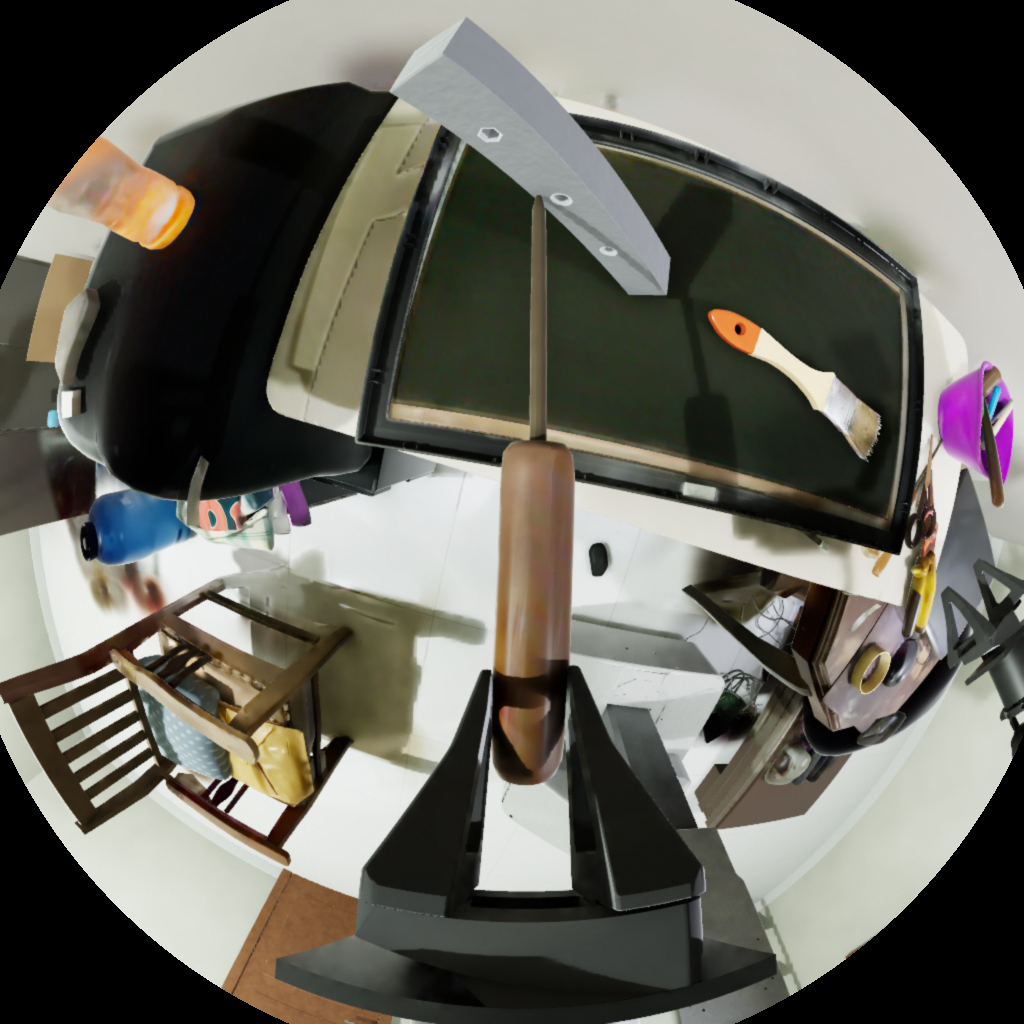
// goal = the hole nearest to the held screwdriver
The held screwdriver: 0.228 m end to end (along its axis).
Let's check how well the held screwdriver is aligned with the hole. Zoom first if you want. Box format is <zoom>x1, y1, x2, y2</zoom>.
<zoom>480, 150, 600, 270</zoom>
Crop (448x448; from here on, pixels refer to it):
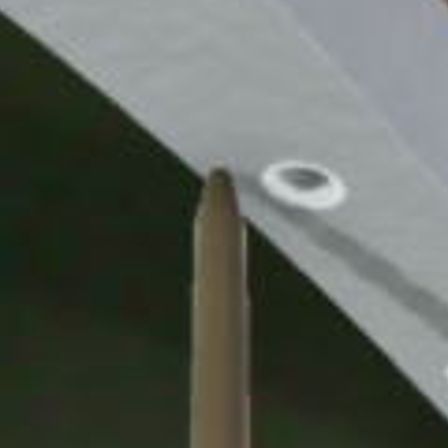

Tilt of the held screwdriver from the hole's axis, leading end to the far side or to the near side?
far side

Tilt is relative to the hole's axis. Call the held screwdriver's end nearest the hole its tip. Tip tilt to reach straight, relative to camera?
9.7° toward the camera.

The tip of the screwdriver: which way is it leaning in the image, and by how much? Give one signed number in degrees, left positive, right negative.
8.6°
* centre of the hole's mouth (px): (303,185)
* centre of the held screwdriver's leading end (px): (219,174)
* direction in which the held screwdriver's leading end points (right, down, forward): [0.03, -1.00, -0.01]
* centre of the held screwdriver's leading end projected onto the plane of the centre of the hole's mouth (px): (221,164)
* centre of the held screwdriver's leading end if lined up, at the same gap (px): (301,196)
